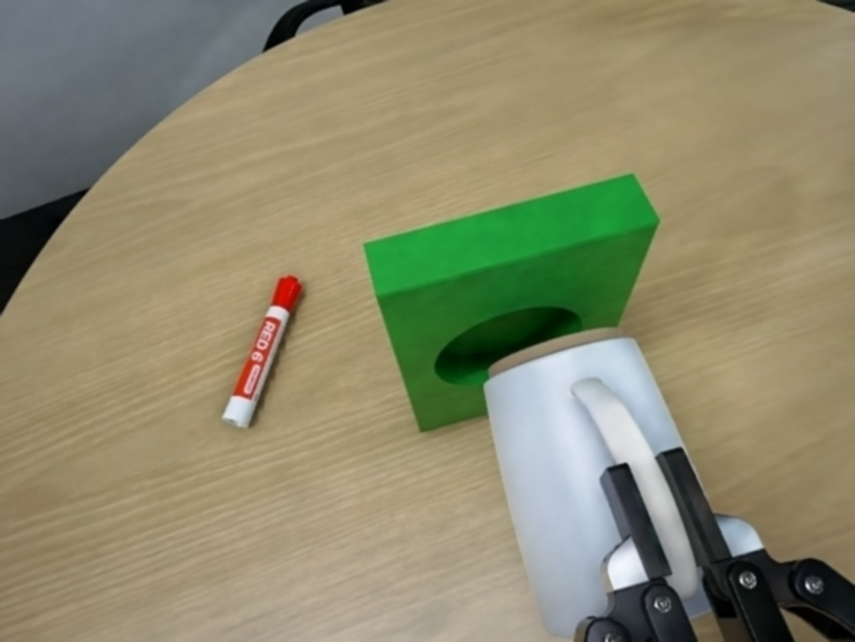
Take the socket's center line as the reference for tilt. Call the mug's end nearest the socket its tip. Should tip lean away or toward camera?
away
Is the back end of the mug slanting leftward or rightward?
It slants leftward.
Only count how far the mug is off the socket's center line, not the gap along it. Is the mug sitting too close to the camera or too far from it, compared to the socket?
Too close
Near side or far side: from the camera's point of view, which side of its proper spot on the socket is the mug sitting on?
Near side
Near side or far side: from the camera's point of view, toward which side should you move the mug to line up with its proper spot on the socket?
Far side
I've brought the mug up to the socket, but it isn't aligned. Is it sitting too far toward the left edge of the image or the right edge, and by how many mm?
The right edge, 21.8 mm
